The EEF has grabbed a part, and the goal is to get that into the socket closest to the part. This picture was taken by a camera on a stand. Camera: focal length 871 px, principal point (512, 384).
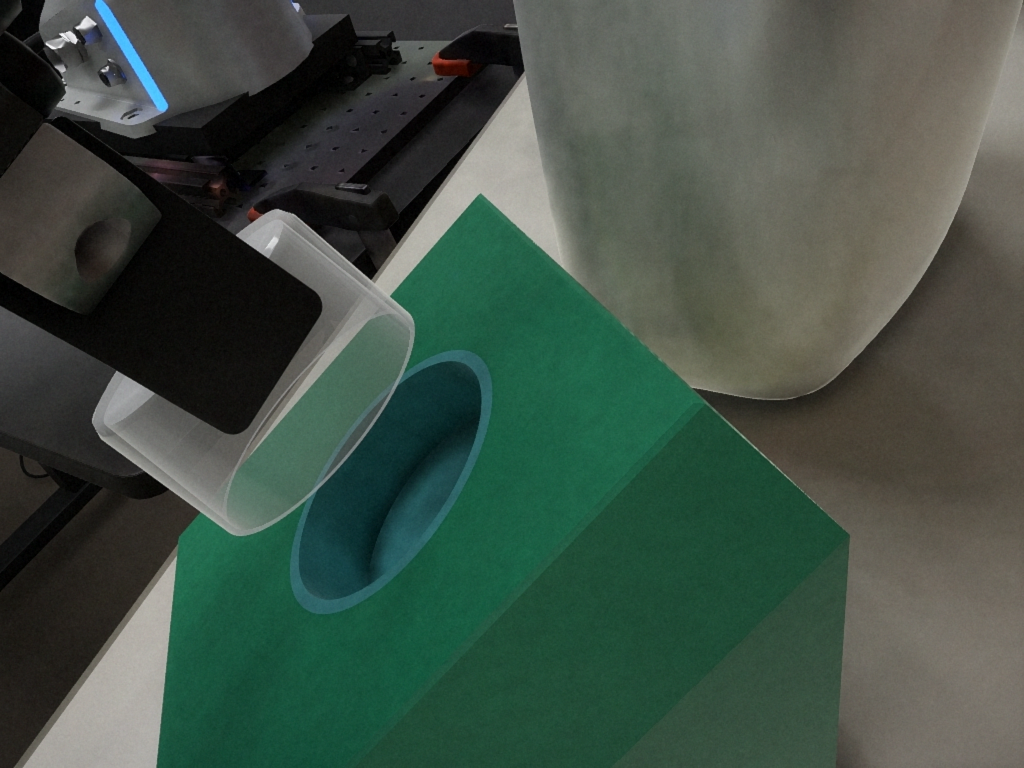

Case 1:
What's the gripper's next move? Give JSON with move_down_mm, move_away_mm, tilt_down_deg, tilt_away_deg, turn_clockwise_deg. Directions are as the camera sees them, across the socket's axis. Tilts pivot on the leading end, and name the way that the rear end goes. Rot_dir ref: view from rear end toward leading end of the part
{"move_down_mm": 1.7, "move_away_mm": 1.0, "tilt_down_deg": 4, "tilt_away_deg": -1, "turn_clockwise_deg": 0}
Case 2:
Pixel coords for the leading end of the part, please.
(317, 416)
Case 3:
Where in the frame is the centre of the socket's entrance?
(385, 473)
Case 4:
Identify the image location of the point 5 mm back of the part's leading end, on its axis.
(293, 398)
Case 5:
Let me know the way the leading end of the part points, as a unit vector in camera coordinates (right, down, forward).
[0.66, 0.61, 0.45]
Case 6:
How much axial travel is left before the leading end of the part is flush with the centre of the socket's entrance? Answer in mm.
16.6 mm
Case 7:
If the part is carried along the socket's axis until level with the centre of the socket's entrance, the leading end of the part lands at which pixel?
(393, 466)
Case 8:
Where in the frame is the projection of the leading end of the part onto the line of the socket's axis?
(309, 424)
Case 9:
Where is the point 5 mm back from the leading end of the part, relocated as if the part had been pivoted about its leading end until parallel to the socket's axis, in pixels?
(292, 400)
